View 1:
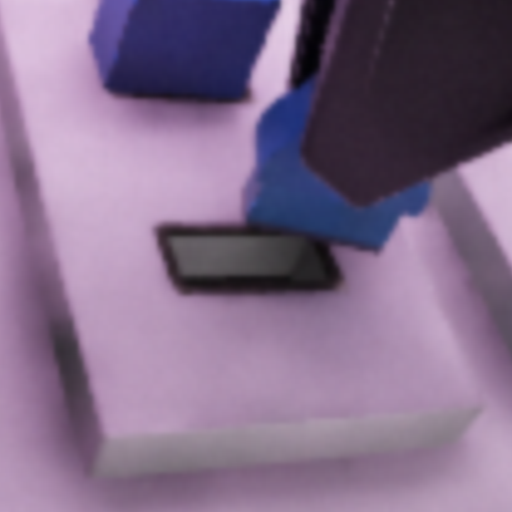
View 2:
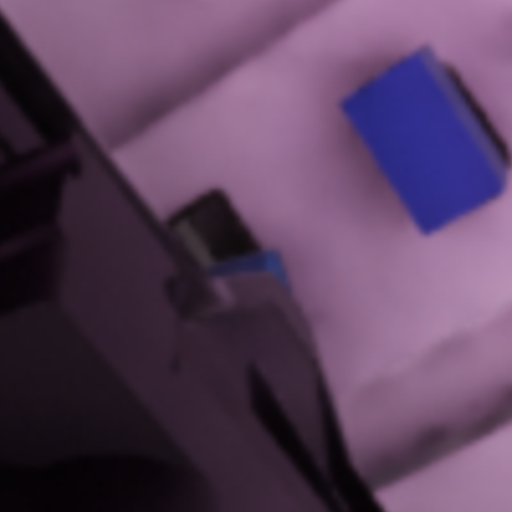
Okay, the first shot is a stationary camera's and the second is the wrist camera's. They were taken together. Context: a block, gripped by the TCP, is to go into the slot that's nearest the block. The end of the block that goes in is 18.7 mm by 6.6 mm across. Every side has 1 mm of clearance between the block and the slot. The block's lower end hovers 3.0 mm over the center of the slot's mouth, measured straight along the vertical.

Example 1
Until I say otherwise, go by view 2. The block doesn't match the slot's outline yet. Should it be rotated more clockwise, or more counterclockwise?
It should be rotated more counterclockwise.

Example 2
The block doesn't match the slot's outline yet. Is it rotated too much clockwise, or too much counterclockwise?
It's rotated too much clockwise.

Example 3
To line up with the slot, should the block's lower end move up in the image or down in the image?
up

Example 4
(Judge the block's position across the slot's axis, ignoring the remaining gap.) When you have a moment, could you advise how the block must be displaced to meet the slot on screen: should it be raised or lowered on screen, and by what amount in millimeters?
Raised, 5.2 mm

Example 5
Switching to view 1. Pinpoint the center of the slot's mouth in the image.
(251, 257)

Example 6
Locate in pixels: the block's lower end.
(311, 222)

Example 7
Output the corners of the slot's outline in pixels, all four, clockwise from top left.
(166, 232), (312, 232), (334, 282), (183, 285)

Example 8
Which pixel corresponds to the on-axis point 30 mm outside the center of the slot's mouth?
(339, 74)

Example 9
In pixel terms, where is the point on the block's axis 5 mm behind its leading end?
(325, 195)

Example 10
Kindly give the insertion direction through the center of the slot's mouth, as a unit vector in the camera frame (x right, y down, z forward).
[-0.33, 0.65, 0.68]

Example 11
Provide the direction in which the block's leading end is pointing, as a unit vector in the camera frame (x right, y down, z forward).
[-0.33, 0.64, 0.69]

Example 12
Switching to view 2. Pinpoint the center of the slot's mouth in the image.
(230, 270)

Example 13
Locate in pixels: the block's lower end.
(276, 311)

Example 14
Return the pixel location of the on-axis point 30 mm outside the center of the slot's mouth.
(178, 321)

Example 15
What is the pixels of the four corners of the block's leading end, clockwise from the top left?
(236, 258), (277, 247), (315, 365), (274, 375)

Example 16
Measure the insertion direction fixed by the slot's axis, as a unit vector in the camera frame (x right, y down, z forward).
[0.29, -0.21, 0.93]

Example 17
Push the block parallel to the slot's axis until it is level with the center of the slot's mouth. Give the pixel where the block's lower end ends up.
(280, 306)

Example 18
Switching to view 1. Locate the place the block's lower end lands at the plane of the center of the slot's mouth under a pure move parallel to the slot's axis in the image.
(303, 237)
